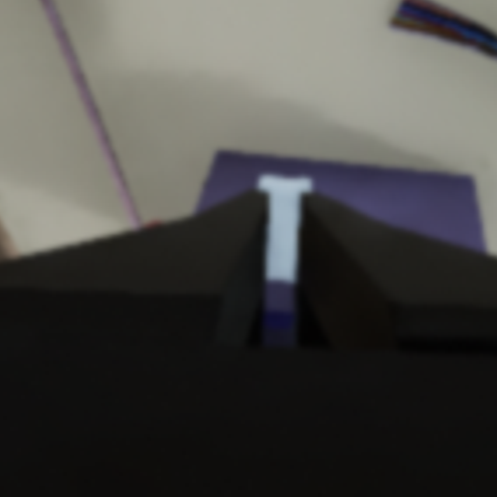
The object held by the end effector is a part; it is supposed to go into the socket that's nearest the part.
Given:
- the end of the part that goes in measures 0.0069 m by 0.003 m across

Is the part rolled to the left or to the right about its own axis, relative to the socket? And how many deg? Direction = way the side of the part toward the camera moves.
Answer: Unclear from this view: somewhere between 13.0 degrees left and 17.0 degrees right. A closer look or another angle would help.
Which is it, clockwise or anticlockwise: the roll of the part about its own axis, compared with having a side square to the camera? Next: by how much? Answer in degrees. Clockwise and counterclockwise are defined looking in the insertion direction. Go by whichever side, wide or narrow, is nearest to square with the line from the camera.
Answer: Hard to tell from this view: somewhere between 24.0 degrees clockwise and 6.0 degrees anticlockwise. I'd look again from closer, or from another side.
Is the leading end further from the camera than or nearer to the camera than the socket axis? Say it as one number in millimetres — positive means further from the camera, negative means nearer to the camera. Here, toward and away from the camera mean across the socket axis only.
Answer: -1.6
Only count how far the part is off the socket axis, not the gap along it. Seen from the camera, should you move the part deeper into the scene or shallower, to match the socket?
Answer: Deeper
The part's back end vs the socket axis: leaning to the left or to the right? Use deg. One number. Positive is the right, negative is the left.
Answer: 0.0
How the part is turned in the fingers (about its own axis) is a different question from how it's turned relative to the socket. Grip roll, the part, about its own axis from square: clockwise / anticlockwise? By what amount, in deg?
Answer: Can't tell exactly from this view: probably between 20.0 degrees clockwise and 9.0 degrees anticlockwise. A closer look or another angle would help.
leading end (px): [280, 278]
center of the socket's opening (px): [263, 318]
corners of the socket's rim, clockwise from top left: [235, 306], [294, 313], [291, 329], [231, 323]
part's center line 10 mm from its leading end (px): [285, 209]
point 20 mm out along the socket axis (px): [273, 182]
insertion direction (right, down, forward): [-0.08, 0.94, 0.32]
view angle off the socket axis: 58.1 degrees
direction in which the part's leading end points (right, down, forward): [-0.08, 0.95, 0.32]
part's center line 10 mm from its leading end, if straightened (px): [285, 209]
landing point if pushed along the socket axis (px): [276, 325]
